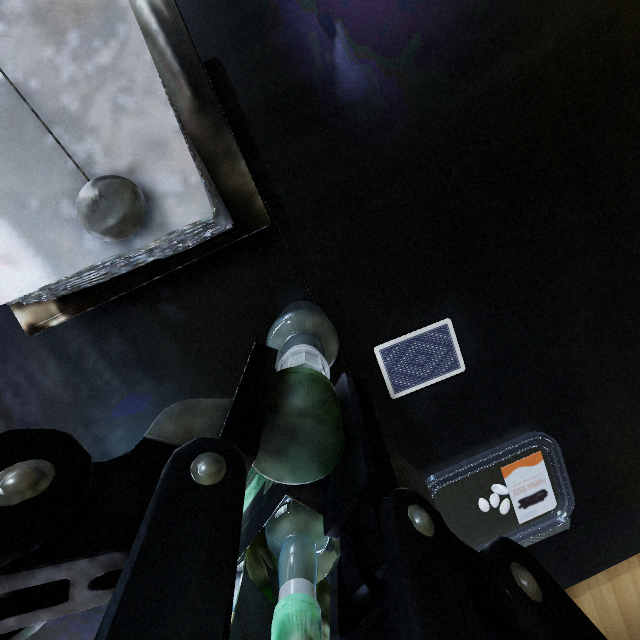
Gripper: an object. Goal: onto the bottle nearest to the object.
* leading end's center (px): x=297, y=399
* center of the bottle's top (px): x=303, y=383
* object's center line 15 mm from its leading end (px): x=296, y=435
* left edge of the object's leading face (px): x=258, y=399
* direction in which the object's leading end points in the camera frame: [-0.05, -0.36, 0.93]
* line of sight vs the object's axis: 38°
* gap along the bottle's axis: 22 mm
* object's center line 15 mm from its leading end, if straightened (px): x=297, y=424
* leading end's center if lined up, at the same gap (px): x=303, y=409
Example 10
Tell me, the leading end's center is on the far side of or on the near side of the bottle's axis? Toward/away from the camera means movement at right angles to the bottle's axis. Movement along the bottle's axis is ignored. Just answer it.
near side
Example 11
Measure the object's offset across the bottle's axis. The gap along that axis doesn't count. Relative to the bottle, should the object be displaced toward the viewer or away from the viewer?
Away from the viewer
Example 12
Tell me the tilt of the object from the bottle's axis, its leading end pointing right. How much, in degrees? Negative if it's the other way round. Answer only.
0
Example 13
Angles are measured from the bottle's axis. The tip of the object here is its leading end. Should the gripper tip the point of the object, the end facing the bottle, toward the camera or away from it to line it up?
Away from it
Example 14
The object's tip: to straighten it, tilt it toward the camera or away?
Away, by 13°.
